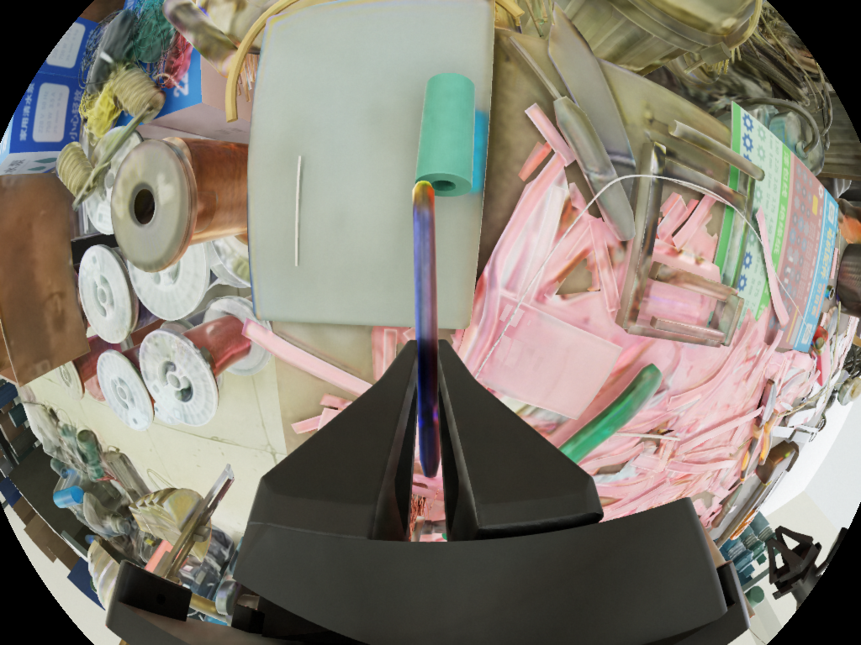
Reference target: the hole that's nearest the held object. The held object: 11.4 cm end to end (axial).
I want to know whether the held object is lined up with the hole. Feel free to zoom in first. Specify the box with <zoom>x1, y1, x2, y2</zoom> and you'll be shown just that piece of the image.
<zoom>360, 130, 470, 240</zoom>
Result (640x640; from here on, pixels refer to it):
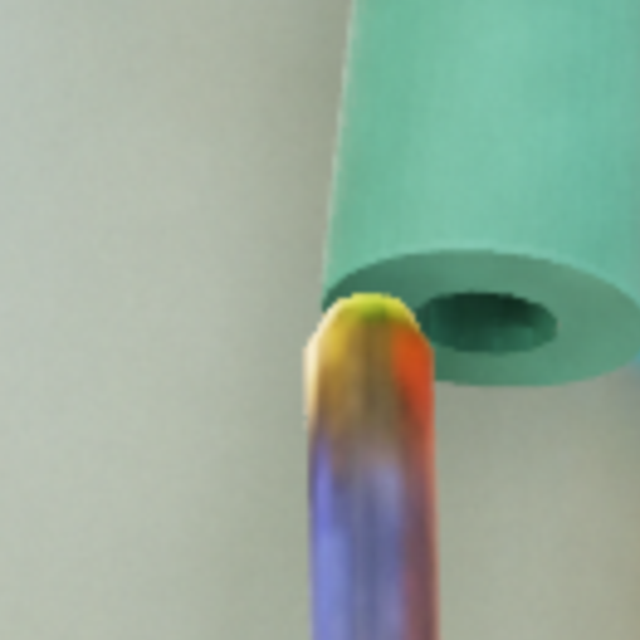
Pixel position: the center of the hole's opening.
(485, 324)
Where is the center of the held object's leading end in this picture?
(367, 310)
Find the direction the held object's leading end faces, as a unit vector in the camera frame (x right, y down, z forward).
[-0.02, -1.00, 0.00]
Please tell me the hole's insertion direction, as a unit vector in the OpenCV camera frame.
[0.08, -1.00, 0.01]
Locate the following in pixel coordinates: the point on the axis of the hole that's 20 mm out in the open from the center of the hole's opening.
(464, 598)
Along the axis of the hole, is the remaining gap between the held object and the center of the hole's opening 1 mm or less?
Yes
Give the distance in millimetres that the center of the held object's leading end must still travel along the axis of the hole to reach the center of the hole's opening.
0.9 mm
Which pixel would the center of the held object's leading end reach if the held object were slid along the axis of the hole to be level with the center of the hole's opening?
(369, 299)
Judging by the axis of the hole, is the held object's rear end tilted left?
No
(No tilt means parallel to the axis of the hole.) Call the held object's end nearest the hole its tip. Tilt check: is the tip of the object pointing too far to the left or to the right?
left
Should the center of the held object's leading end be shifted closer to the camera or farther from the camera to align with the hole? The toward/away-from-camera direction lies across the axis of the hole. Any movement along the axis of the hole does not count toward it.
Farther
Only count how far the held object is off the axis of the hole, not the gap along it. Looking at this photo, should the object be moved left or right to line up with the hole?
It should be moved right.
